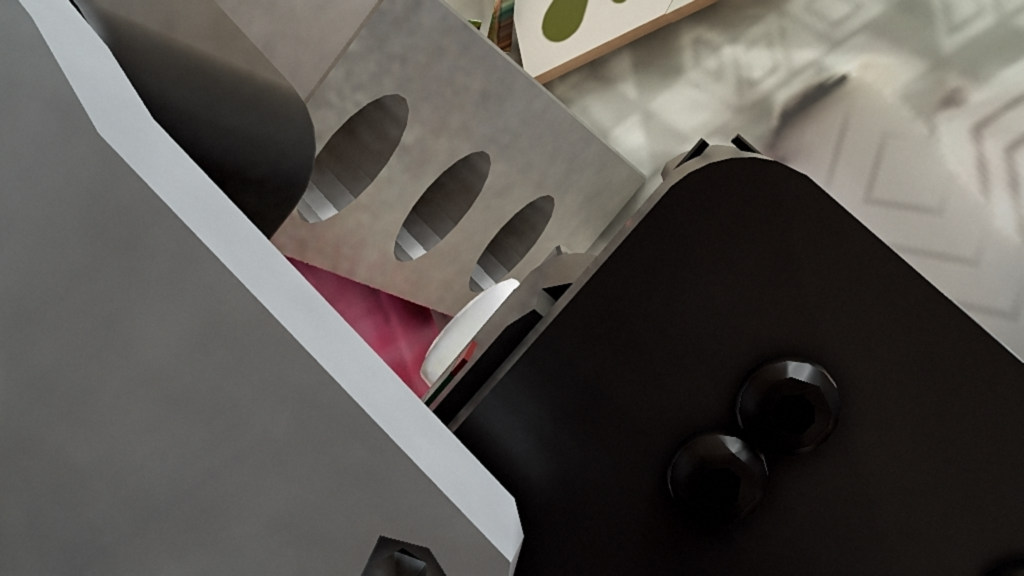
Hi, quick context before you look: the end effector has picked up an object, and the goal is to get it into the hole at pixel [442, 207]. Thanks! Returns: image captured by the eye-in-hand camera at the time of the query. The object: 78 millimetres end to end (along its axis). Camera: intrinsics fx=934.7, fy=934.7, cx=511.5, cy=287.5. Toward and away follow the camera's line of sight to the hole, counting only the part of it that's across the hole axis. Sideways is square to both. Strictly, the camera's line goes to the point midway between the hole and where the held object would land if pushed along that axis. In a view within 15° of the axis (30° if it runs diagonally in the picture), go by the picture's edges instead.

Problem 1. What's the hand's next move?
Swing the object's tail end 9.7° to the near side, pivoting on its leading end. Shift the object 12.0 mm right and 5.5 mm to the near side. Then guide it straight in.
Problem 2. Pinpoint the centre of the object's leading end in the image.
[464, 323]
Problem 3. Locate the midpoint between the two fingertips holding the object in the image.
[597, 453]
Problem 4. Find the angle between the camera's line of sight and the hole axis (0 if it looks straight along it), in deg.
52.3
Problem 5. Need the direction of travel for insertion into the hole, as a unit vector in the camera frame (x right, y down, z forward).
[-0.60, -0.61, 0.52]
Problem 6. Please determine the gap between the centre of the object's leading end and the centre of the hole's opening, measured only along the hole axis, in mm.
18.5
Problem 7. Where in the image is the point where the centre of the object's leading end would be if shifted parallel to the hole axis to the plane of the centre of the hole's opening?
[409, 263]
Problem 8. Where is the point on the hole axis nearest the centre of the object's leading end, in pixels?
[500, 265]
